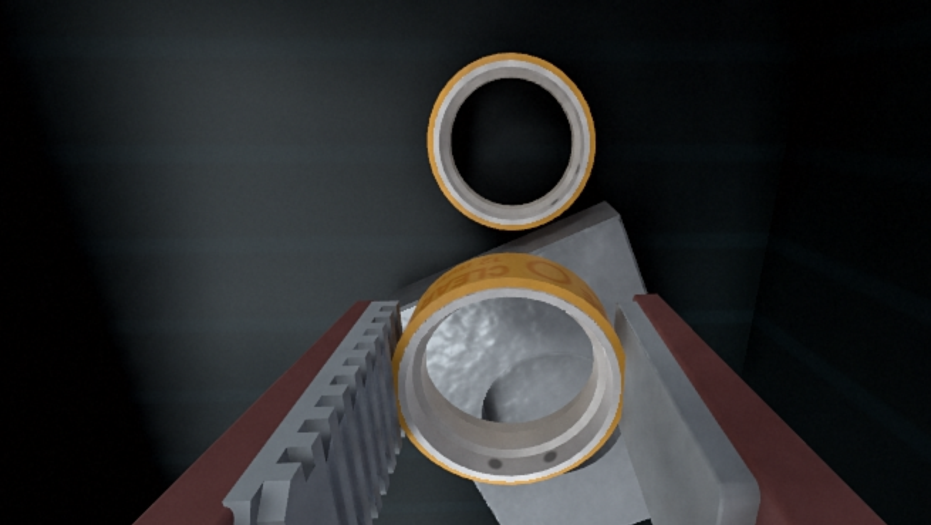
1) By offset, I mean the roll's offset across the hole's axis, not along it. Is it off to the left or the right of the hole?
left

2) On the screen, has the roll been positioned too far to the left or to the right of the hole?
It has been positioned too far to the left.

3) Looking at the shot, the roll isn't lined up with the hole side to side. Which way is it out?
Left

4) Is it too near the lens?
Yes

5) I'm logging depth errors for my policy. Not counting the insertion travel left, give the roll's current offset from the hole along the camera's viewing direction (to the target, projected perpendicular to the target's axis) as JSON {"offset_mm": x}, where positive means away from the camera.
{"offset_mm": -33.1}
